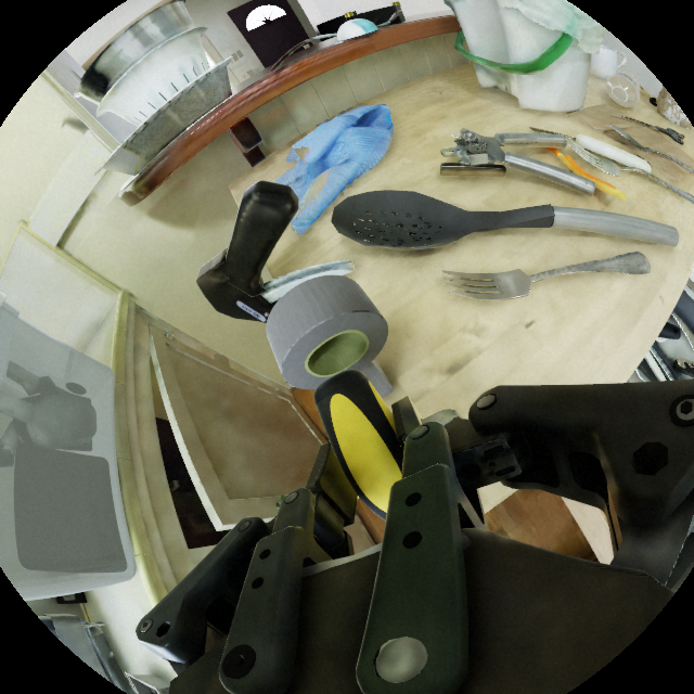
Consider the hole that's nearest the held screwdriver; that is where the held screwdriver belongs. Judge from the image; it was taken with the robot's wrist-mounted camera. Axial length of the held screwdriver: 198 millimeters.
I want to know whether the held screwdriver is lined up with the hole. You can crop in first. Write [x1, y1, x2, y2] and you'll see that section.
[200, 300, 470, 570]
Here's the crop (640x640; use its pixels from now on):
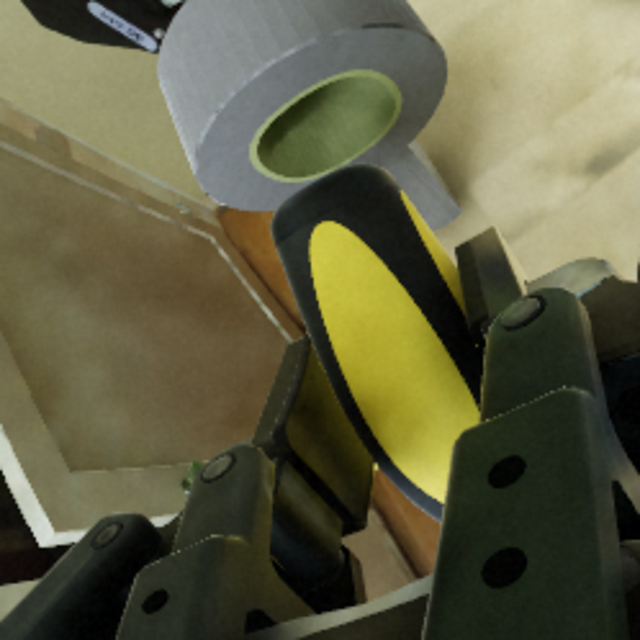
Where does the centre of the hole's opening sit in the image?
(328, 130)
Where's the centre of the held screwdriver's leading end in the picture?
(320, 182)
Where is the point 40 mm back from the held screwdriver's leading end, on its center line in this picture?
(429, 386)
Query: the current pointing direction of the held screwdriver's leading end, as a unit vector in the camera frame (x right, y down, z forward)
[-0.46, -0.84, 0.28]
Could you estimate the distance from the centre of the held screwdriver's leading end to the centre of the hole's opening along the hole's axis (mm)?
12.3 mm
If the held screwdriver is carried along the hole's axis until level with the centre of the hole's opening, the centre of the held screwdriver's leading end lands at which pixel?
(292, 130)
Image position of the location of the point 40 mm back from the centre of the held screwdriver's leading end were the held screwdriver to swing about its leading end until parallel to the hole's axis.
(430, 386)
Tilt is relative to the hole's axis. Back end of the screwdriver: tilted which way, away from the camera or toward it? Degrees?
Away from the camera, 15.5°
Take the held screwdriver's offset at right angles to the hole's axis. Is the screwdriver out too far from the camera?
No
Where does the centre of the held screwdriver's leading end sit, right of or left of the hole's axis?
Left
